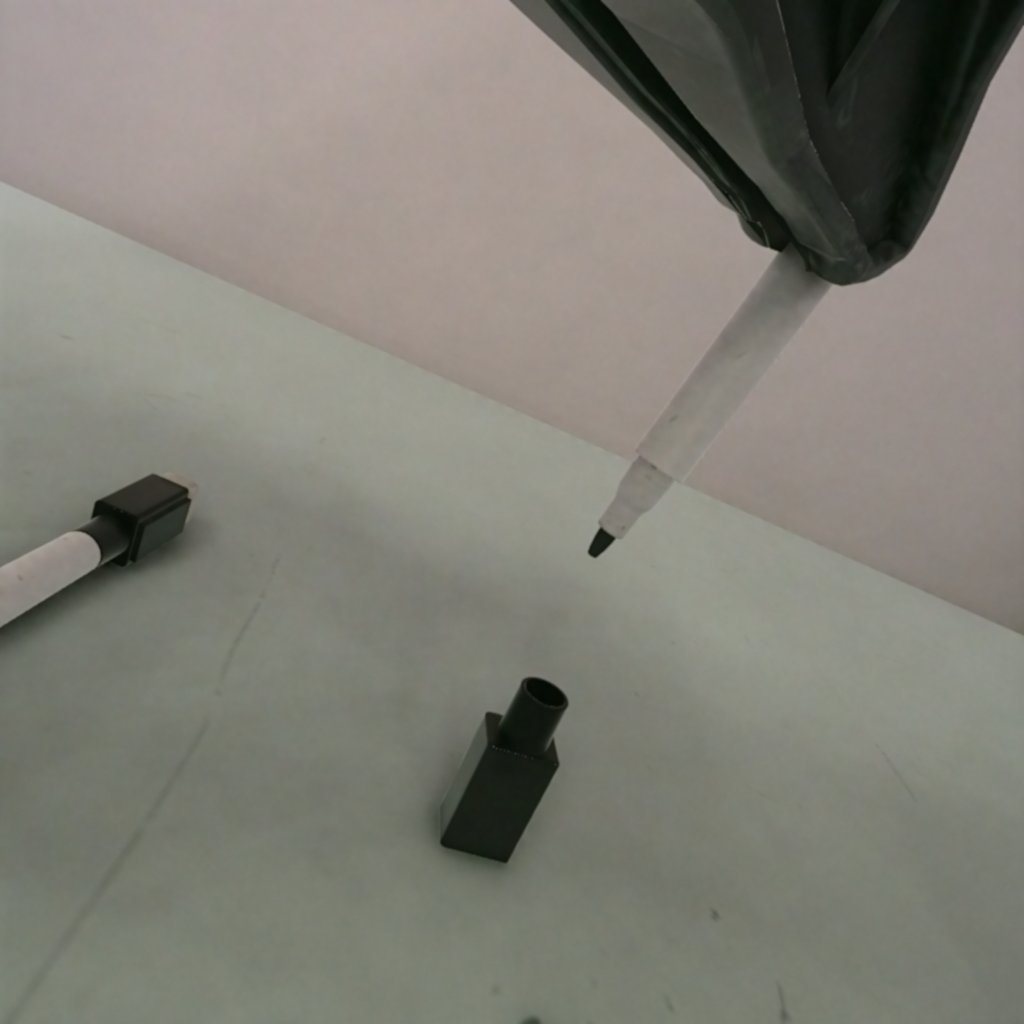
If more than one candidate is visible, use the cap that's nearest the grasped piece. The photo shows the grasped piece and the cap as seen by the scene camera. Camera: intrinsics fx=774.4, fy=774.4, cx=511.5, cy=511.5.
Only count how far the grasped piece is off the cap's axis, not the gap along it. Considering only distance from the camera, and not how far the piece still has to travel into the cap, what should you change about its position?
Move it farther from the camera
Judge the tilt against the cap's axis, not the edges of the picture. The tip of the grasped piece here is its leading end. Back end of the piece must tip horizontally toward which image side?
Left
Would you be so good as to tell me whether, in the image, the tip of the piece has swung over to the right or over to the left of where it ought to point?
It has swung 9.9° over to the left.
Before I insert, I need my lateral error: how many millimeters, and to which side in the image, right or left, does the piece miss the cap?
3.4 mm, left
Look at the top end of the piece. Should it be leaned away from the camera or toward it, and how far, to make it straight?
Toward the camera, 3.5 degrees
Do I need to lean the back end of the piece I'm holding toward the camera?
Yes.
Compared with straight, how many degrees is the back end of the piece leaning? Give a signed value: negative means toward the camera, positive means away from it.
+3.5°
